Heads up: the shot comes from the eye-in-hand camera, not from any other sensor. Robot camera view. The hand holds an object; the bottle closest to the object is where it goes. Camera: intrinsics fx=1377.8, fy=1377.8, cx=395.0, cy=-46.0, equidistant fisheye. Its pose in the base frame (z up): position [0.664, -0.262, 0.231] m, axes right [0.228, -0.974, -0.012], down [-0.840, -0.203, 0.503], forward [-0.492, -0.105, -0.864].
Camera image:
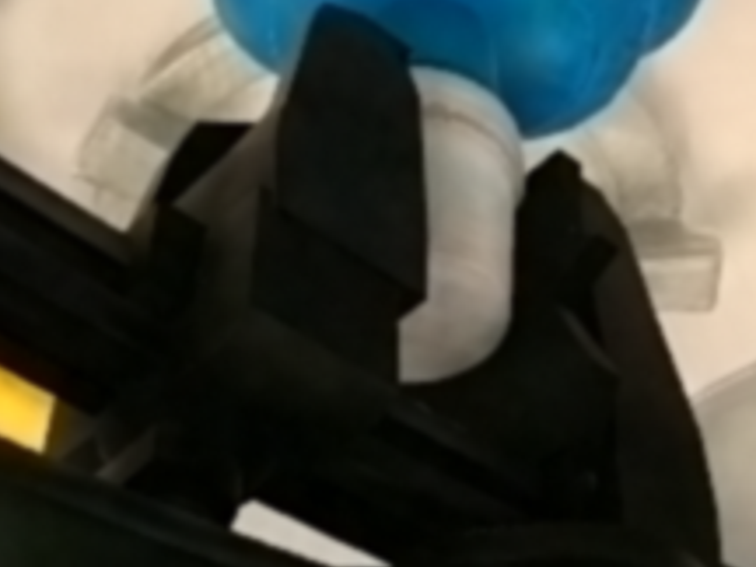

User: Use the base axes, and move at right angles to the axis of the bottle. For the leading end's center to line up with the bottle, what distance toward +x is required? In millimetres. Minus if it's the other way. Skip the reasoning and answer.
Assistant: 4.2
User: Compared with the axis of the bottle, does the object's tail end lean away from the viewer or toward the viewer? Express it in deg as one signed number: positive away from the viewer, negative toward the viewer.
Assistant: 3
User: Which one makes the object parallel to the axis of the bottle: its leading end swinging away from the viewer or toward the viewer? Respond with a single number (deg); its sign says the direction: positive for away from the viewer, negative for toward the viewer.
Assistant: 3
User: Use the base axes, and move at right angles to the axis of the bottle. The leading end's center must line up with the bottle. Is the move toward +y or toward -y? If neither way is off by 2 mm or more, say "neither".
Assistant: neither
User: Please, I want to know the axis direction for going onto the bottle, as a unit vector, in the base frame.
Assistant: [0.00, 0.00, -1.00]
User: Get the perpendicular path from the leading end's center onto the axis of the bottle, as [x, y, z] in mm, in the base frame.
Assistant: [4.2, -1.4, 0.0]
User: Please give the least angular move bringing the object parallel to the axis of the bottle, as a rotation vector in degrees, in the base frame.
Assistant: [-2, 3, 0]
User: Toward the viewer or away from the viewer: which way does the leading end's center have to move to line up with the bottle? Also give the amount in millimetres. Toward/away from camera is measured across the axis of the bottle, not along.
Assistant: toward, 3.8 mm
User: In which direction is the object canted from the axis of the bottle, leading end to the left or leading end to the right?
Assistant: left
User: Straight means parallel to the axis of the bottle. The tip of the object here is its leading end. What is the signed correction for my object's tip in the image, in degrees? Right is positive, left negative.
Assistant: 2°
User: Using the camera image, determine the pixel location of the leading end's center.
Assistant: [405, 155]
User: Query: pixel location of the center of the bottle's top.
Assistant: [427, 117]
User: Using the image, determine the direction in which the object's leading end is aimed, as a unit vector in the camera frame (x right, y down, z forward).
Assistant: [-0.02, -0.55, 0.83]
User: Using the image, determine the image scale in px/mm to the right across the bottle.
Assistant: 9.4
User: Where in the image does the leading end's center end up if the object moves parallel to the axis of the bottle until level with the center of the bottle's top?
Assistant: [405, 145]
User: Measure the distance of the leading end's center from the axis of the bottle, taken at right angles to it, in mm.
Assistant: 4.4 mm
